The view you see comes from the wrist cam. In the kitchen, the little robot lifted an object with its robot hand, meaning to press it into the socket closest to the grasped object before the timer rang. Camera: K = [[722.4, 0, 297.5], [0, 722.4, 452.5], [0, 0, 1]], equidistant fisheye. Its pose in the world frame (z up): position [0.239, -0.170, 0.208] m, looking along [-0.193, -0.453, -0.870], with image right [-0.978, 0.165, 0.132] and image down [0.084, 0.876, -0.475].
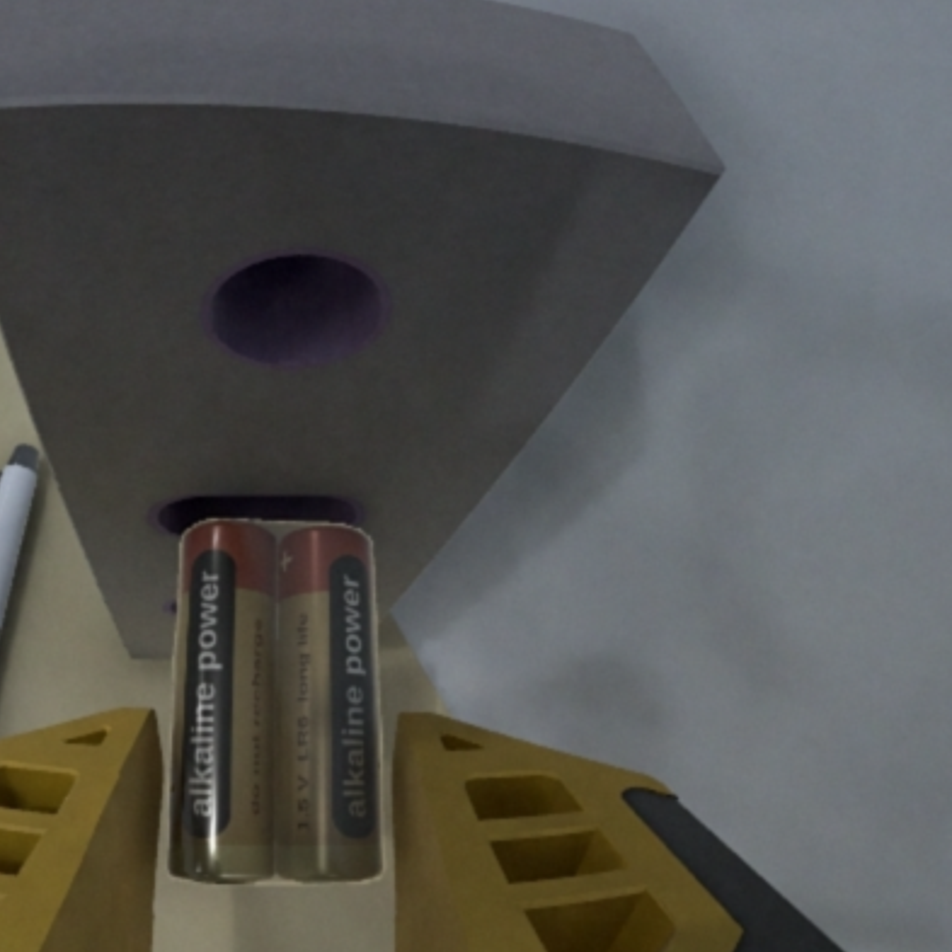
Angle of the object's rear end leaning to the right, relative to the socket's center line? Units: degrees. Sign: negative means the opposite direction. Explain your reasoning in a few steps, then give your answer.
Leading end at (278, 532)
50 mm back along its center line: (277, 879)
If it were straight, that would be at (299, 878)
The difference has a component of 22.3 px to the left
At about 7.66 px/mm, that's 22.3 / 7.66 = 2.9 mm
Its rear end leans asin(2.9 / 50) = 3° that way, so its leading end points to the right
Answer: -3
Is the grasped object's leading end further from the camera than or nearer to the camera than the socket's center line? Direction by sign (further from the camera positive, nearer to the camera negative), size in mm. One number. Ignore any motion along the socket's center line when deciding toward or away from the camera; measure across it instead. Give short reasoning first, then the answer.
Leading end at (278, 532), socket at (257, 518)
Gap along the axis ≈ 3.8 mm
Pushed straight in, it lands at (277, 508)
Its miss has a component of 9.1 px nearer to the camera
Scale that way ≈ 2.59 px/mm
Offset = 9.1 / 2.59 = 3.5 mm
Answer: -3.5
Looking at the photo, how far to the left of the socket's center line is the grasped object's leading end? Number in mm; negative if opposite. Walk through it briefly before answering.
Leading end at (278, 532), socket at (257, 518)
Gap along the axis ≈ 3.8 mm
Pushed straight in, it lands at (277, 508)
Its miss has a component of 20.5 px to the right
Scale that way ≈ 6.53 px/mm
Offset = 20.5 / 6.53 = 3.1 mm
Answer: -3.1
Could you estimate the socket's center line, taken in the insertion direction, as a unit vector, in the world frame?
[-0.11, -0.99, 0.00]
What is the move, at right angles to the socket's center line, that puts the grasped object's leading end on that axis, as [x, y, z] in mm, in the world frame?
[2.7, -0.3, -3.9]
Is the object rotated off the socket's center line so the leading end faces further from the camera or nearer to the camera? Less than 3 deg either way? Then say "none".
none
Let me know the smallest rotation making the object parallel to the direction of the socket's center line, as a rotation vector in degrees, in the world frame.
[-1, 0, 3]
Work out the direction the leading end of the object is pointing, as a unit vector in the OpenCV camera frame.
[0.00, -0.87, 0.49]
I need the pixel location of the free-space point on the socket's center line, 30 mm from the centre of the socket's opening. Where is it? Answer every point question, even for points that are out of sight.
(266, 712)
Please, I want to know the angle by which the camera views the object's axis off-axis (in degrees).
67 deg
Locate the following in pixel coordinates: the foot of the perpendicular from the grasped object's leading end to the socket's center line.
(258, 541)
